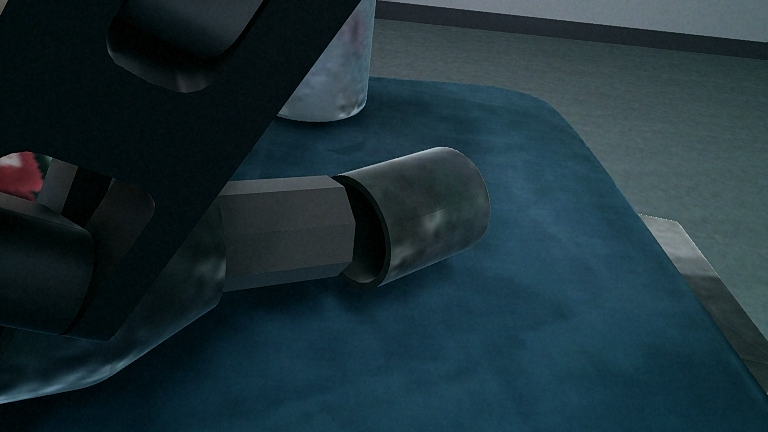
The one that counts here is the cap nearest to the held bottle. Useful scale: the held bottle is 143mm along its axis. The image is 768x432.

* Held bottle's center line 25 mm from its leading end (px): (222, 236)
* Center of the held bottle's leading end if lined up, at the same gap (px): (332, 239)
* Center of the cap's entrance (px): (351, 233)
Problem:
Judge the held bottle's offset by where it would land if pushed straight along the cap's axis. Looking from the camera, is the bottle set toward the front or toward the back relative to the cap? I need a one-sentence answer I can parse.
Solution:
It is set toward the front.
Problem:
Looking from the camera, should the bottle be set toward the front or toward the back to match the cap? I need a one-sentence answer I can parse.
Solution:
It should be set toward the back.
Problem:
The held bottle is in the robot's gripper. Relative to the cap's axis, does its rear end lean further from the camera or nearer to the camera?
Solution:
Further
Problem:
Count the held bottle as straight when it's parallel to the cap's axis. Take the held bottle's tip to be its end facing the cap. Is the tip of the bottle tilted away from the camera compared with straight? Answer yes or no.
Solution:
no
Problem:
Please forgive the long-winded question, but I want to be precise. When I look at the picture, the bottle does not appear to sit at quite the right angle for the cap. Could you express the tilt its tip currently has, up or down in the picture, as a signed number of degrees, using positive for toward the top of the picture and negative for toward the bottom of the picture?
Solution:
-11.4°
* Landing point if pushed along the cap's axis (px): (351, 219)
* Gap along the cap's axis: 5.5 mm
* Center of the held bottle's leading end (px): (332, 225)
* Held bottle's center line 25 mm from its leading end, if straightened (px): (233, 258)
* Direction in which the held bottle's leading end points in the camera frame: [0.86, -0.08, 0.50]
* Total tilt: 13.5°
